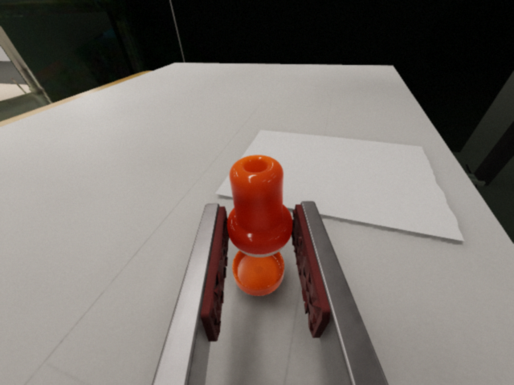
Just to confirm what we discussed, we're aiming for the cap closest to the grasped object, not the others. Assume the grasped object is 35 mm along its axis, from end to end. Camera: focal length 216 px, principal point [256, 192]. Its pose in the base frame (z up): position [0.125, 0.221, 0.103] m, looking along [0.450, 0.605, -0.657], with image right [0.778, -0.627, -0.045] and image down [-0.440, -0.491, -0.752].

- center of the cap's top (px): [258, 263]
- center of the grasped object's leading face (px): [260, 236]
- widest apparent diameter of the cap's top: 52 px
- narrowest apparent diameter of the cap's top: 47 px
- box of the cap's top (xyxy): [231, 242, 284, 289]
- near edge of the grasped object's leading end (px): [262, 259]
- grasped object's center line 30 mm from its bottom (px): [256, 178]
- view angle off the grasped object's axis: 39 degrees
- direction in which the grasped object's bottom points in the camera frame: [0.06, 0.77, 0.63]
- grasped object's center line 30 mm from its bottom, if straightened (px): [257, 180]
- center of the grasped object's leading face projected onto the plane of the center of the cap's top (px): [262, 263]

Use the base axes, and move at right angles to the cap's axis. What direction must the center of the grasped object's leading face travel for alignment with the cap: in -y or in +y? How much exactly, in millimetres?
+y, 1 mm

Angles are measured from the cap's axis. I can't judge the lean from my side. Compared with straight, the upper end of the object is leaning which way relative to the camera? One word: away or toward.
away

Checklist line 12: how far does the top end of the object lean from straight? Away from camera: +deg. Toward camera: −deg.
2°

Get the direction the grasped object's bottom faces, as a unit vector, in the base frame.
[-0.01, -0.03, -1.00]

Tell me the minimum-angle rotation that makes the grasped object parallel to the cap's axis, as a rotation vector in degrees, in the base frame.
[2, -1, 0]

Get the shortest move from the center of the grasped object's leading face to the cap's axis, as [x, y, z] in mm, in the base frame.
[-1.7, 1.0, 0.0]
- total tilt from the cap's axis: 2 degrees
